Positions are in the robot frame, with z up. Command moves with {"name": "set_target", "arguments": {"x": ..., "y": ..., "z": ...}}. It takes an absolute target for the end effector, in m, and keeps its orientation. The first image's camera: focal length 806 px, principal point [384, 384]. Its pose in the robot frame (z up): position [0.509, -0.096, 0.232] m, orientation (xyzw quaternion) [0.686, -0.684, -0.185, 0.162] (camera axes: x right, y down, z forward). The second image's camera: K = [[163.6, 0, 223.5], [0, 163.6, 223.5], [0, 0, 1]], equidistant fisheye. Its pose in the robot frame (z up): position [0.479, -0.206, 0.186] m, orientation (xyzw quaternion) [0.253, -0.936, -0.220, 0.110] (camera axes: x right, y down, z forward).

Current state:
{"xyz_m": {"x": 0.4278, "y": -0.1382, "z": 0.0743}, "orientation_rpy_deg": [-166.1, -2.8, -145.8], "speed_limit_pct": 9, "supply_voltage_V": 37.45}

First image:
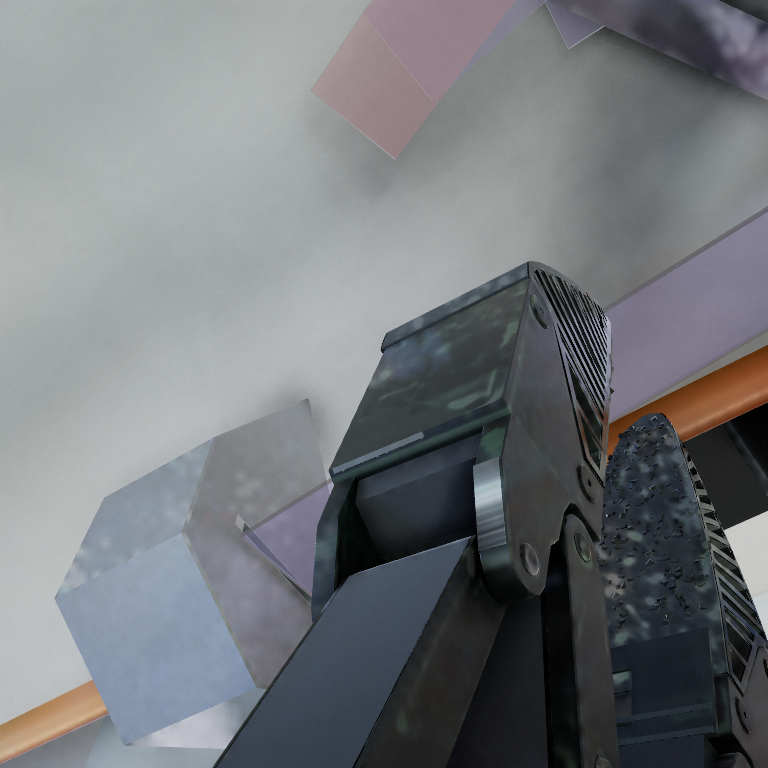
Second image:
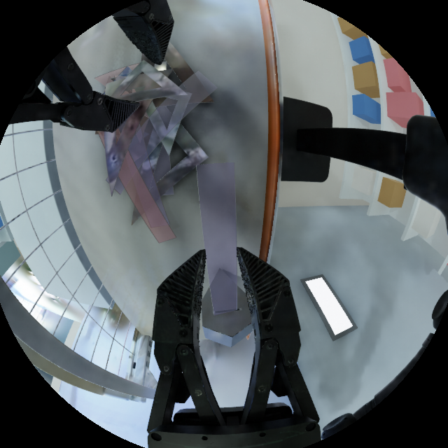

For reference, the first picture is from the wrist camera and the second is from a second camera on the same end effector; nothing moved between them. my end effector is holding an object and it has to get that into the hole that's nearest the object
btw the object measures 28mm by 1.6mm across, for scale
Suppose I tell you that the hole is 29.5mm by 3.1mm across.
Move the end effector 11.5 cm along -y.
{"name": "set_target", "arguments": {"x": 0.4278, "y": -0.2532, "z": 0.0743}}
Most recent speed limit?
9%
